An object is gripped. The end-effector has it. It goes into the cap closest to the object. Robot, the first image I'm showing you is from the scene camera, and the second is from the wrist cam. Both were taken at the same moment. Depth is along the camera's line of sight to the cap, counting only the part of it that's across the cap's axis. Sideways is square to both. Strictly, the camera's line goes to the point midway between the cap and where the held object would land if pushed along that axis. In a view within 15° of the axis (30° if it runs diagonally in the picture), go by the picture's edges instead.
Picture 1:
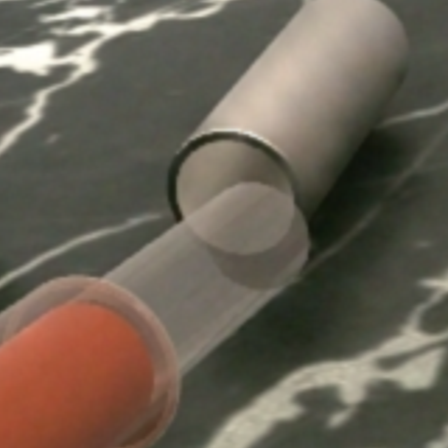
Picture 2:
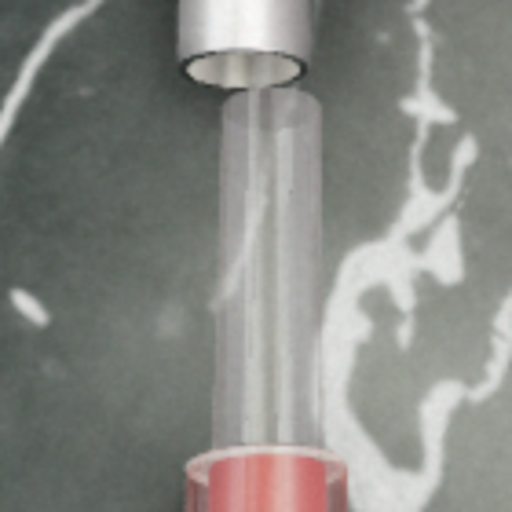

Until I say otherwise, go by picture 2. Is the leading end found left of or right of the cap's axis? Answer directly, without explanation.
right
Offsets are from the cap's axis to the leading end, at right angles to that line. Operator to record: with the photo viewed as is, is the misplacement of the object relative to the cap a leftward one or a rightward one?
Rightward
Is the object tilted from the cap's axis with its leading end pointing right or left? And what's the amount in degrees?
right, 1°
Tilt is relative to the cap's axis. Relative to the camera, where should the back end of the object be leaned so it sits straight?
Away from the camera
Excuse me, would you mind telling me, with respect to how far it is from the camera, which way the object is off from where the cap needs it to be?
Too far from the camera
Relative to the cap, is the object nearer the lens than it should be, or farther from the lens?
Farther
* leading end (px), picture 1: (256, 236)
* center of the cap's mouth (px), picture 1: (234, 198)
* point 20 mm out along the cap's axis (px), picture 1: (160, 294)
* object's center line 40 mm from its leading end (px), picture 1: (72, 383)
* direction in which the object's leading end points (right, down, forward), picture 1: [0.39, -0.31, 0.87]
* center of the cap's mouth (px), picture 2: (243, 70)
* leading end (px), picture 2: (271, 109)
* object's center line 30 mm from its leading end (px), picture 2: (268, 392)
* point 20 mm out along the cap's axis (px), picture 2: (242, 260)
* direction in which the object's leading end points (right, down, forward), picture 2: [-0.03, -0.84, 0.54]
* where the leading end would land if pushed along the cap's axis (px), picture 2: (271, 77)
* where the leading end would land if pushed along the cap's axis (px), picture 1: (268, 220)
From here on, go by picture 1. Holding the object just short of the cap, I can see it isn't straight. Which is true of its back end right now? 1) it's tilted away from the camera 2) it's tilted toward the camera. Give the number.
2
